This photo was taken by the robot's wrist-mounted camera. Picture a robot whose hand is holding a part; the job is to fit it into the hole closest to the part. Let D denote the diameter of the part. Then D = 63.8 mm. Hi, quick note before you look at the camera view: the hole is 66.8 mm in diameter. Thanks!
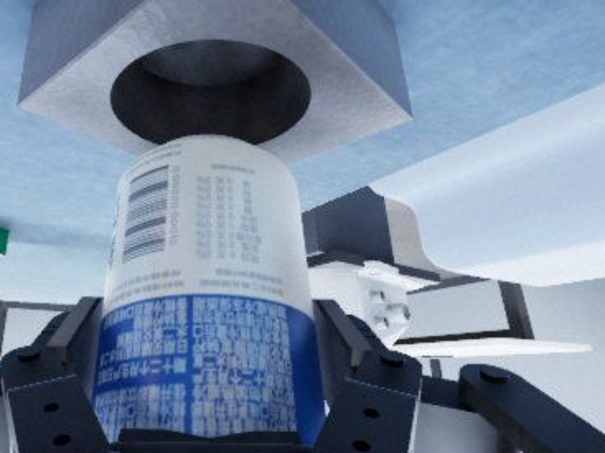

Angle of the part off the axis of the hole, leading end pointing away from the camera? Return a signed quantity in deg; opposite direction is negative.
10.9
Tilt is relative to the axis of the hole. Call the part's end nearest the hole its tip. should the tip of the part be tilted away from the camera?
no
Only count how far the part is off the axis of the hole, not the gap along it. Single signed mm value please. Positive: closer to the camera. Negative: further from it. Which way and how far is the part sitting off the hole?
-22
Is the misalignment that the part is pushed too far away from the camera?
Yes
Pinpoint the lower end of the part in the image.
(206, 176)
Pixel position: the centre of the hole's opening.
(209, 106)
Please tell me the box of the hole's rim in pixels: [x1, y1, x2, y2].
[110, 39, 311, 152]
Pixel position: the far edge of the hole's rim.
(210, 152)
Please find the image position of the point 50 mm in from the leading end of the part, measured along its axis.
(206, 307)
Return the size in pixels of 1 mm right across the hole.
3.0
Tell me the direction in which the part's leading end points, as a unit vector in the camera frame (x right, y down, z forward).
[0.02, -0.84, 0.53]
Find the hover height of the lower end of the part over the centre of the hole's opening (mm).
16 mm
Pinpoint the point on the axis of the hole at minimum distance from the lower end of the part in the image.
(210, 148)
